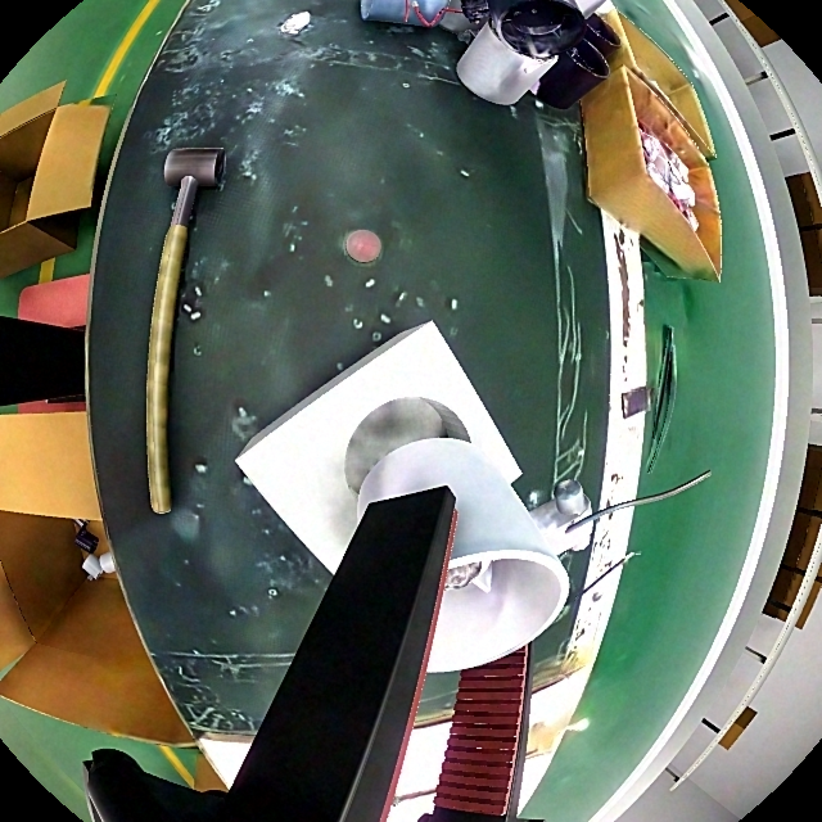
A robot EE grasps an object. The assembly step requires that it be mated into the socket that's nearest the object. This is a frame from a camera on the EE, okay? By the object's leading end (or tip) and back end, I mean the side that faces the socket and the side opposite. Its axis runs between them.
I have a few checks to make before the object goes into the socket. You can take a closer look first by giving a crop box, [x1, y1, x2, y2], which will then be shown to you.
[200, 310, 590, 700]
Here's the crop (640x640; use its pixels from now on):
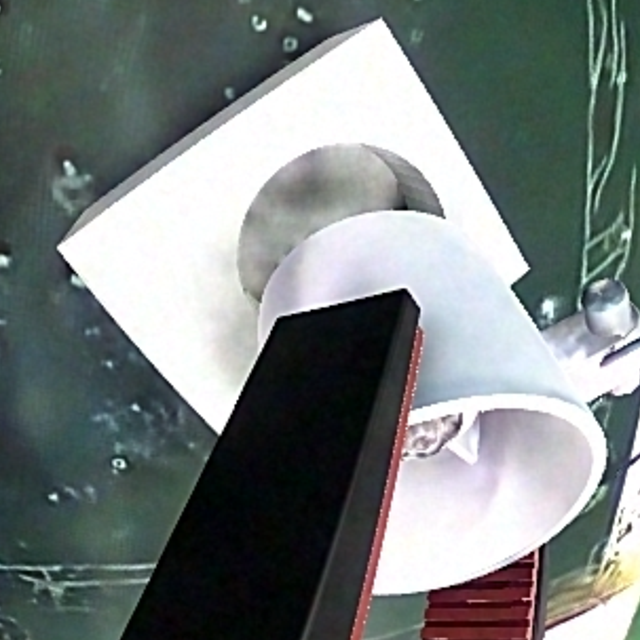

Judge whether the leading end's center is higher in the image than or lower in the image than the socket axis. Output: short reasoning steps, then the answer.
Leading end at [381, 317], socket at [348, 253]
Gap along the axis ≈ 22.3 mm
Pushed straight in, it lands at [352, 289]
Its miss has a component of 36.4 px toward the bottom of the picture
Scale that way ≈ 3.67 px/mm
Offset = 36.4 / 3.67 = 9.9 mm
=> Lower

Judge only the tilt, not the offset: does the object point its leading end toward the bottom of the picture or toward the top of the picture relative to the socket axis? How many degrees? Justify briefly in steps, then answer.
Leading end at [381, 317]
50 mm back along its center line: [437, 494]
If it were straight, that would be at [492, 419]
The difference has a component of 73.6 px toward the bottom of the picture
At about 4.99 px/mm, that's 73.6 / 4.99 = 14.7 mm
Its back end leans asin(14.7 / 50) = 17° that way, so its leading end points toward the top of the picture
=> Up, 17 degrees

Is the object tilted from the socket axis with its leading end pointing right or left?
Right

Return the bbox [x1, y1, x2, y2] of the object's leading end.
[259, 209, 496, 401]

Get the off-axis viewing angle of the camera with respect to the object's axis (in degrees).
40 degrees

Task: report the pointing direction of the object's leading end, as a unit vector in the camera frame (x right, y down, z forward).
[-0.14, -0.39, 0.91]

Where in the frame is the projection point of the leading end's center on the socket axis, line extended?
[377, 276]
